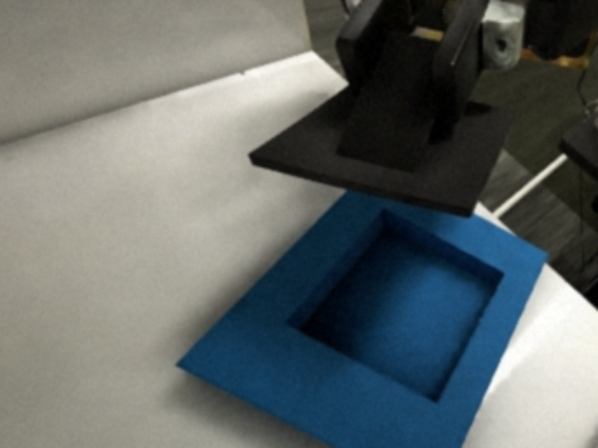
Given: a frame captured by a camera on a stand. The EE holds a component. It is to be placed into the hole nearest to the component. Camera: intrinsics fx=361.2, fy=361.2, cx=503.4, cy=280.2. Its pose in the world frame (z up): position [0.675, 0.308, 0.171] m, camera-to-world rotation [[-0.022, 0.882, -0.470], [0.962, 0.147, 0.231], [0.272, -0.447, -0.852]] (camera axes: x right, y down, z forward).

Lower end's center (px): [406, 141]
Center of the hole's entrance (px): [407, 295]
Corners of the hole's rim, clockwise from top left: [384, 207], [504, 273], [436, 403], [284, 323]
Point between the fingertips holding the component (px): [398, 89]
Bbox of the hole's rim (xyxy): [284, 207, 504, 403]
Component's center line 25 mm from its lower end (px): [399, 62]
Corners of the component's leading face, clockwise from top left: [252, 168], [362, 86], [516, 121], [469, 222]
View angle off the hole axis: 24 degrees
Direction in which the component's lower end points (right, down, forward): [-0.13, 0.66, 0.74]
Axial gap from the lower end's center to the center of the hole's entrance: 56 mm
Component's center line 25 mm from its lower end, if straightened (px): [409, 74]
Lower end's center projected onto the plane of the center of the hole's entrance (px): [401, 231]

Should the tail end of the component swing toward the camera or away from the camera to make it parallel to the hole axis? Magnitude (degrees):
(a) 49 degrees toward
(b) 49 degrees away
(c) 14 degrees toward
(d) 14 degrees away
c

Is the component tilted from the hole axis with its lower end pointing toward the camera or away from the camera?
Toward

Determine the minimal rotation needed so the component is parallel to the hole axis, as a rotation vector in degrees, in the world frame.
[-8, 14, 0]

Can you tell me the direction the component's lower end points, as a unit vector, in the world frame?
[0.23, 0.15, -0.96]

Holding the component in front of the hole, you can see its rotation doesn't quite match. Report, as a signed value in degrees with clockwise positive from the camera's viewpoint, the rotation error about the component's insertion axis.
-9 degrees

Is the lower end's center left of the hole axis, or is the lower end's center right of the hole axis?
Left

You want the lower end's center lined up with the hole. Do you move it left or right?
Right

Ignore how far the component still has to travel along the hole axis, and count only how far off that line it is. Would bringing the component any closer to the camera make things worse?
No

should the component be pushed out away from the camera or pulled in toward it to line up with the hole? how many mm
pulled in toward the camera, 34 mm

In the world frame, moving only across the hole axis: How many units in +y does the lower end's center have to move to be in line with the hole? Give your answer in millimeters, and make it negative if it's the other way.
8

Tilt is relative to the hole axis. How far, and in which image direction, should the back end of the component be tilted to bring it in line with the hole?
7° to the right

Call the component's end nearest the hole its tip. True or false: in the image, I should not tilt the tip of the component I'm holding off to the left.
False

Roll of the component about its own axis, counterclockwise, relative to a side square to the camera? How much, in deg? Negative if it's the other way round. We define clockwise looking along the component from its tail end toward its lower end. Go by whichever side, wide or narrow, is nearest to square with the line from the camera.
-25
